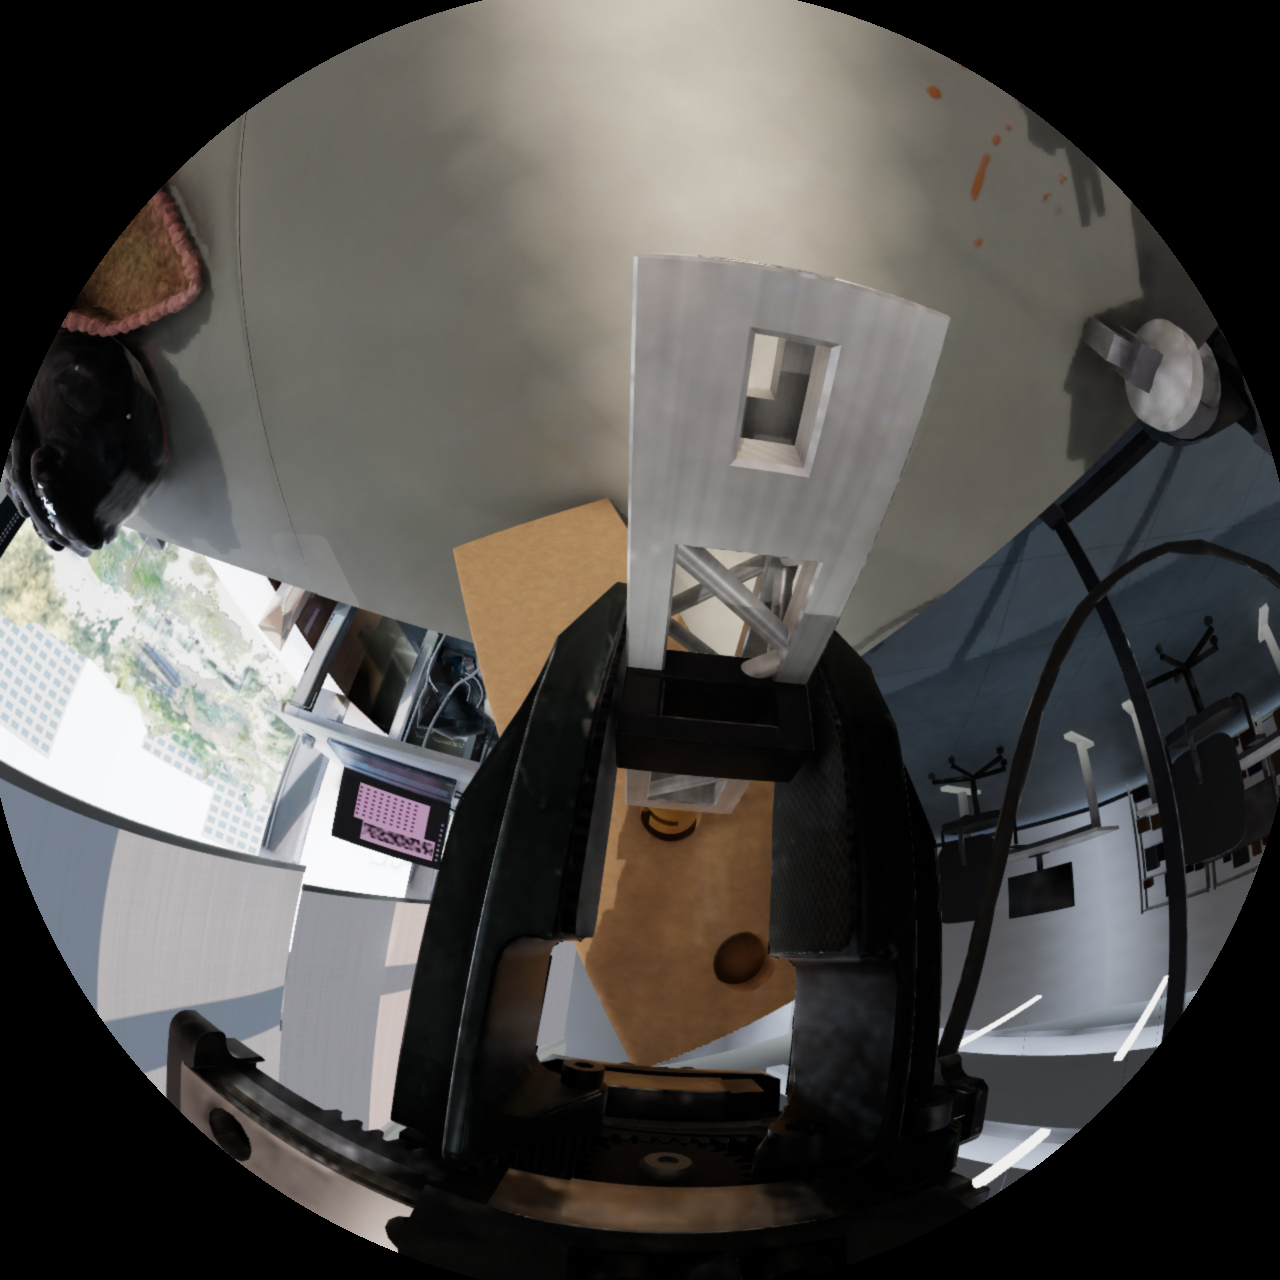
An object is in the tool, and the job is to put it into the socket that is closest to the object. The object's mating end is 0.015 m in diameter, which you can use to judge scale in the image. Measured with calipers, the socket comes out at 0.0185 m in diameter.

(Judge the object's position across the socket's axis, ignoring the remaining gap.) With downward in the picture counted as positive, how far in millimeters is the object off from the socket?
+1.8 mm

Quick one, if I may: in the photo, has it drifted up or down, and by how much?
Down, 1.8 mm

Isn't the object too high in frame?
No

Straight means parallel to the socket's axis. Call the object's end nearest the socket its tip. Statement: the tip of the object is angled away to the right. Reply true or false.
false

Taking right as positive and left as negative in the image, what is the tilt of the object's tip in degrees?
-2°

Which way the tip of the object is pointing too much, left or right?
It points too much to the left.

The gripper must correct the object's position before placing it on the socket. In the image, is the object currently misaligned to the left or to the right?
To the left

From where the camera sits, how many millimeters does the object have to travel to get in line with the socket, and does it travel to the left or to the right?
0.9 mm, to the right

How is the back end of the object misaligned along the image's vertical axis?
Tilted up
